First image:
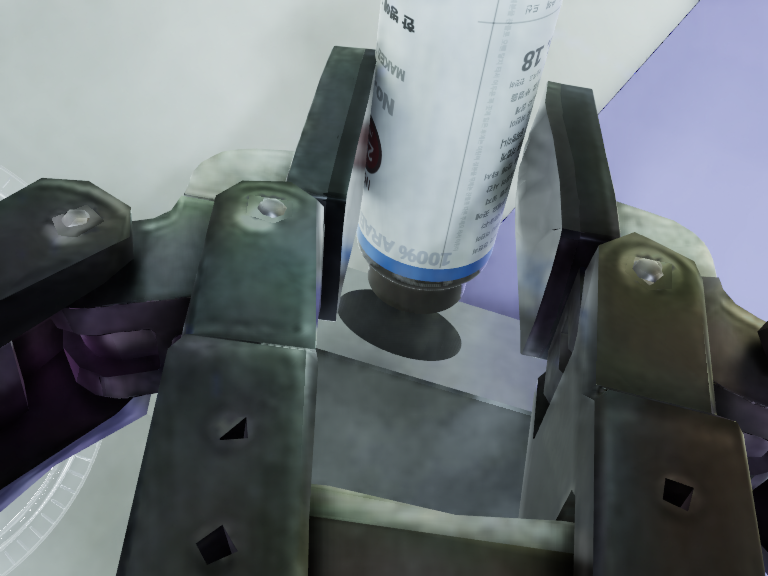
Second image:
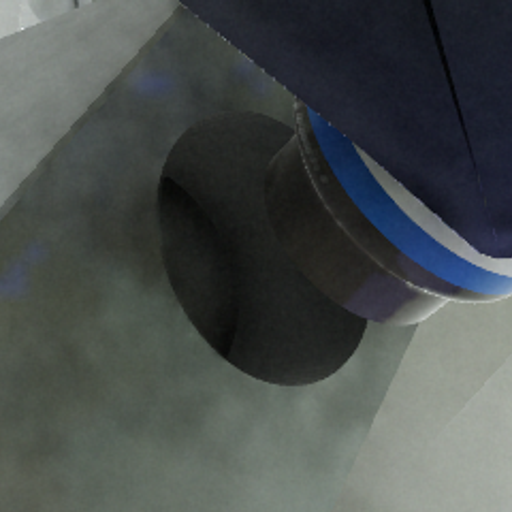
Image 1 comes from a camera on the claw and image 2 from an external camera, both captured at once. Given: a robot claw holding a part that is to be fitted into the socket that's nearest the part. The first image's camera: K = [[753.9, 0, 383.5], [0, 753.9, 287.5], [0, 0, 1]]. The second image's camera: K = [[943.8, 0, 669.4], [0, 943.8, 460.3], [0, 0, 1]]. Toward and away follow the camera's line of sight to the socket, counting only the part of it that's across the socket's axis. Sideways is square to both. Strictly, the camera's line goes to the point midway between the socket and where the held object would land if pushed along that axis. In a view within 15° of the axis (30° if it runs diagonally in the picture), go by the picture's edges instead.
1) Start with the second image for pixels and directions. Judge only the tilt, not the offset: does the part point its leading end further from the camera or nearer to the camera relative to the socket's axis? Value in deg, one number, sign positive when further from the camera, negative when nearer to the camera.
+2
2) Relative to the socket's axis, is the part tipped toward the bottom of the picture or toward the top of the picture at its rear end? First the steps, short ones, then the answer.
Leading end at [361, 233]
10 mm back along its center line: [431, 170]
If it were straight, that would be at [453, 214]
The difference has a component of 47.4 px toward the top of the picture
At about 12.6 px/mm, that's 47.4 / 12.6 = 3.8 mm
Its rear end leans asin(3.8 / 10) = 22° that way, so its leading end points toward the bottom of the picture
So: up
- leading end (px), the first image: [416, 278]
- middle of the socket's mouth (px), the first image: [399, 322]
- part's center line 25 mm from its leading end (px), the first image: [437, 167]
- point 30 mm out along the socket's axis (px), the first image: [454, 178]
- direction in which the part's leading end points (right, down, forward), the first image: [-0.11, 0.71, 0.70]
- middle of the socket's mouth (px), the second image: [278, 251]
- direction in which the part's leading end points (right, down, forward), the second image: [-0.76, 0.40, 0.52]
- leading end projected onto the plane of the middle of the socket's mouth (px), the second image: [278, 250]
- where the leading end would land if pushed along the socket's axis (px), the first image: [399, 322]
